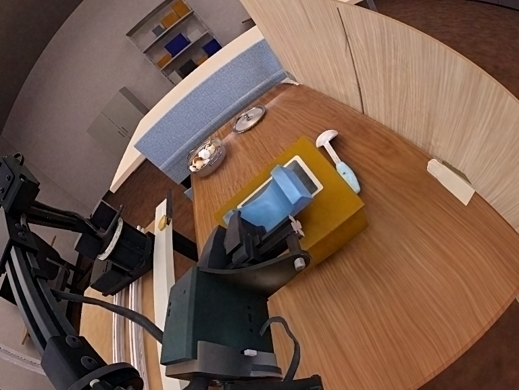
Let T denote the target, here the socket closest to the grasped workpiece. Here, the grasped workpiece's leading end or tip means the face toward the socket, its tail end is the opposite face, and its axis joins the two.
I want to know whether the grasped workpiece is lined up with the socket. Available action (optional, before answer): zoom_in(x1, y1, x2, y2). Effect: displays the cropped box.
zoom_in(200, 100, 370, 270)
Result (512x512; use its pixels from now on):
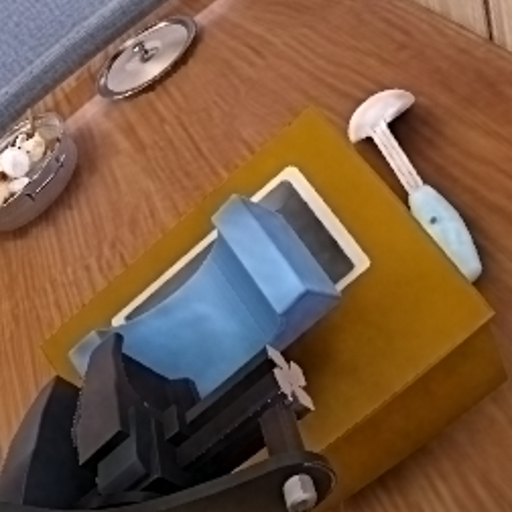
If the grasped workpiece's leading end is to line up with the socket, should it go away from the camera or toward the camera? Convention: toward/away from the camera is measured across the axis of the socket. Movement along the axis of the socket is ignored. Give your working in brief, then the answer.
Leading end at (229, 328), socket at (234, 294)
Gap along the axis ≈ 11.9 mm
Pushed straight in, it lands at (240, 331)
Its miss has a component of 16.9 px toward the camera
Scale that way ≈ 3.24 px/mm
Offset = 16.9 / 3.24 = 5.2 mm
=> Away
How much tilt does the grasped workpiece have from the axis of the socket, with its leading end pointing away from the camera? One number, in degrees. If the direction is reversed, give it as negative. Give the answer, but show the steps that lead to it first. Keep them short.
Leading end at (229, 328)
30 mm back along its center line: (181, 327)
If it were straight, that would be at (193, 320)
The difference has a component of 9.4 px away from the camera
At about 3.96 px/mm, that's 9.4 / 3.96 = 2.4 mm
Its tail end leans asin(2.4 / 30) = 5° that way, so its leading end points toward the camera
=> -5
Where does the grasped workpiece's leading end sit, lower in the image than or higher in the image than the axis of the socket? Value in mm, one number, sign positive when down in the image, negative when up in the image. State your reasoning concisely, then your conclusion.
Leading end at (229, 328), socket at (234, 294)
Gap along the axis ≈ 11.9 mm
Pushed straight in, it lands at (240, 331)
Its miss has a component of 33.5 px down in the image
Scale that way ≈ 3.39 px/mm
Offset = 33.5 / 3.39 = 9.9 mm
=> 9.9
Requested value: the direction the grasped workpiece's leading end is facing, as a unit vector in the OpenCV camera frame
[0.44, 0.07, 0.89]
